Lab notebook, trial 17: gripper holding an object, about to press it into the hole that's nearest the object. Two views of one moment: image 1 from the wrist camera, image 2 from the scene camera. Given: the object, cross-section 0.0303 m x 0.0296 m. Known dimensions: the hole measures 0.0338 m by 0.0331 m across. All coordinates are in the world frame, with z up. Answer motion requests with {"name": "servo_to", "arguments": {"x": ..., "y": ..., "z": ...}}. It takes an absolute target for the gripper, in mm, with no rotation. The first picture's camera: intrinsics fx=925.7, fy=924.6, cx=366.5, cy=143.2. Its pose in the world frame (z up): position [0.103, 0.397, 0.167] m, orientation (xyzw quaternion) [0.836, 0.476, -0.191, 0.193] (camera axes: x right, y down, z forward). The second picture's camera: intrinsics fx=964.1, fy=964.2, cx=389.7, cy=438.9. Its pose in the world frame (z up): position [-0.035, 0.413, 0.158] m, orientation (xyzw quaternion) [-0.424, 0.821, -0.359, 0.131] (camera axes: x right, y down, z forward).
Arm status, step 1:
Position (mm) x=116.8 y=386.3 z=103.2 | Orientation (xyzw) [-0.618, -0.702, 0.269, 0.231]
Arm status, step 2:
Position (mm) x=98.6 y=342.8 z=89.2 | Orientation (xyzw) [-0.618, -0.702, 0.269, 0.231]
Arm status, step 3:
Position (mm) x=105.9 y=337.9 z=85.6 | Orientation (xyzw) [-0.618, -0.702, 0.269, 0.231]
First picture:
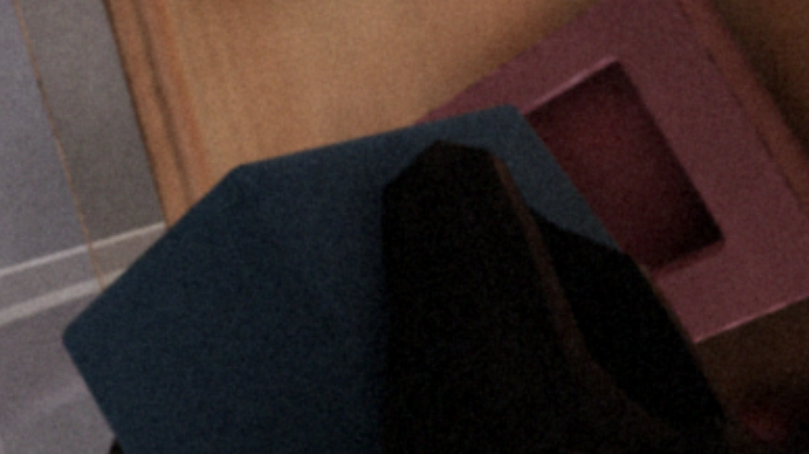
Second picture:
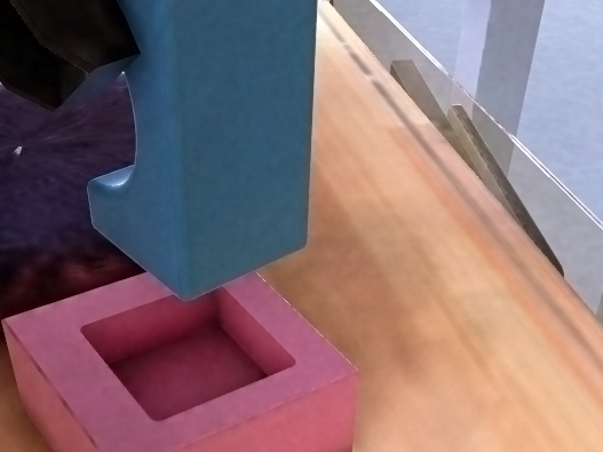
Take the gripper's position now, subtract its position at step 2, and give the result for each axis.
x=7.3 y=-4.9 z=-3.6
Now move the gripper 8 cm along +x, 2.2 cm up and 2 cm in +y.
{"name": "servo_to", "arguments": {"x": 185.9, "y": 357.9, "z": 107.6}}
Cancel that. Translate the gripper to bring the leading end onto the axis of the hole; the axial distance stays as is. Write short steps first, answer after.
Now at x=105.9 y=337.9 z=85.6
Move by x=-0.5 y=4.7 z=0.0
x: 105.9 - 0.5 = 105.4
y: 337.9 + 4.7 = 342.6
z: 85.6 + 0.0 = 85.6
Answer: {"name": "servo_to", "arguments": {"x": 105.4, "y": 342.6, "z": 85.6}}
